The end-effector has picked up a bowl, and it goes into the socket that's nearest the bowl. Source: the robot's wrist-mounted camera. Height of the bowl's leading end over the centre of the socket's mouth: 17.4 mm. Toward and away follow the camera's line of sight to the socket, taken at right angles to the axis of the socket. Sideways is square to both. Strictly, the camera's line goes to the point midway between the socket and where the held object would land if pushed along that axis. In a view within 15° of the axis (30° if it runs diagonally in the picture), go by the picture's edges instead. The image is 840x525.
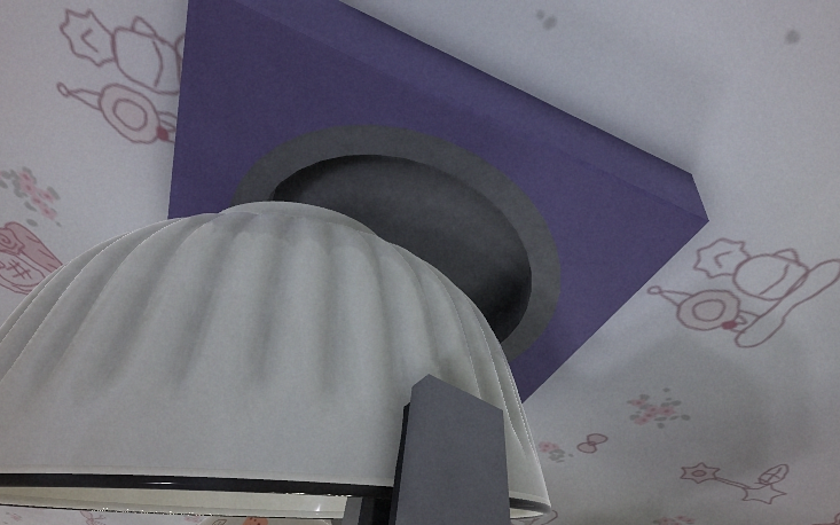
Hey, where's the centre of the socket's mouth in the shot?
(389, 279)
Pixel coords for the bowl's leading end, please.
(298, 250)
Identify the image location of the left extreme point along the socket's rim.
(254, 225)
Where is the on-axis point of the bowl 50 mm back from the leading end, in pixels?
(270, 448)
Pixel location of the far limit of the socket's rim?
(350, 356)
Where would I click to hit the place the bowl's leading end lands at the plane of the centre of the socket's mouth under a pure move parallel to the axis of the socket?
(318, 211)
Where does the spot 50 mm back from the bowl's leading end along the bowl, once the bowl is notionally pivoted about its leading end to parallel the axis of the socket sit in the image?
(213, 411)
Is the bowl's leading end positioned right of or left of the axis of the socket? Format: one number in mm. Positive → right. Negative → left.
-26.8
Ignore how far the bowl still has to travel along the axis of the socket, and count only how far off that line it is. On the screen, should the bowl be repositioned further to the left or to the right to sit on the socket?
It should be repositioned further to the right.
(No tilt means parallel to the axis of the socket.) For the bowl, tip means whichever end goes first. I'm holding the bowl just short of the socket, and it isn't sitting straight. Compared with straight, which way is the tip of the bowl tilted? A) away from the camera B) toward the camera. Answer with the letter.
B
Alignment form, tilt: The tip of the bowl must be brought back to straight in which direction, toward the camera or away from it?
The tip must be brought back 18° away from the camera.
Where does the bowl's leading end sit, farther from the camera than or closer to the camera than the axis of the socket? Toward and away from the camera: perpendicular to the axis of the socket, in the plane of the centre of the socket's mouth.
closer
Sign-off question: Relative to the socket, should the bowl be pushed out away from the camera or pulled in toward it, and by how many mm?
Out away from the camera, 14.7 mm
